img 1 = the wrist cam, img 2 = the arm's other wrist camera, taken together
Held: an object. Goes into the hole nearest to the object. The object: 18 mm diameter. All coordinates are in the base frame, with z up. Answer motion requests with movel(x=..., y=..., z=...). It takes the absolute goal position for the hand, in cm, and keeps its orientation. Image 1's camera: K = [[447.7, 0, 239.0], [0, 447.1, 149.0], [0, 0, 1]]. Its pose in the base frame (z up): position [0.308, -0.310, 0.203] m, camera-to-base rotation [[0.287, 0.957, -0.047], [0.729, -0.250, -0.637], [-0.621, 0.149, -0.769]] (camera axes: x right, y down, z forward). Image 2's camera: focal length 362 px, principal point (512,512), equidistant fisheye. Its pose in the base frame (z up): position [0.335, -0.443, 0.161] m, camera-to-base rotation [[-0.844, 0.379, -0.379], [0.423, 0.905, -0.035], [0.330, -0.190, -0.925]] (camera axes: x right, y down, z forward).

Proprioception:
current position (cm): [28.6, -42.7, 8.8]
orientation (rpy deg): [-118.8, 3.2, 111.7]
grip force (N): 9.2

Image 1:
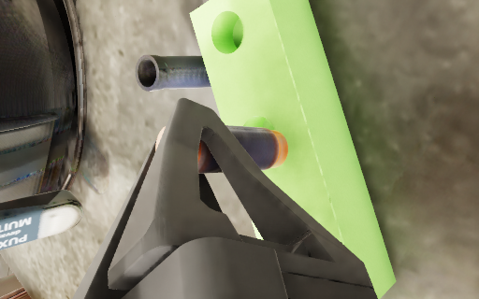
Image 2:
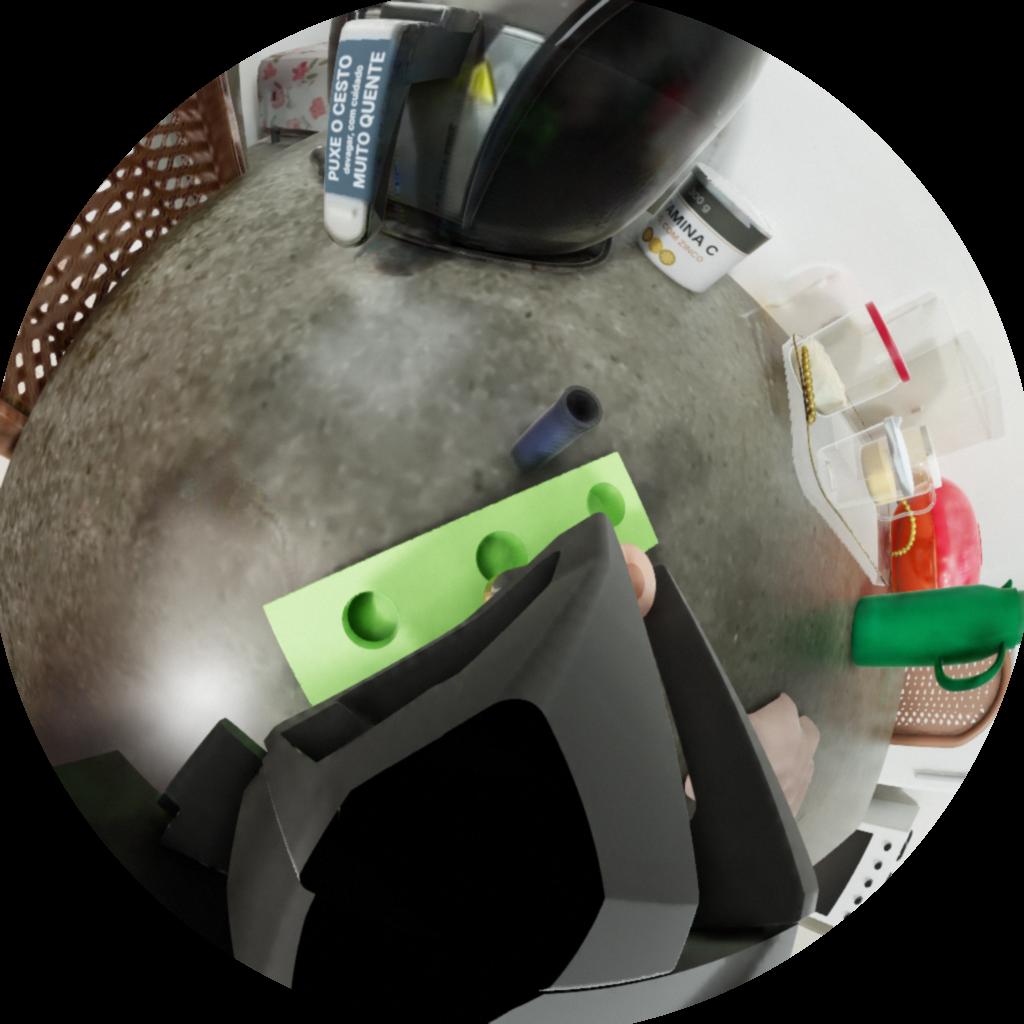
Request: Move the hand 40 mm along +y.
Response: movel(x=28.6, y=-38.7, z=8.8)
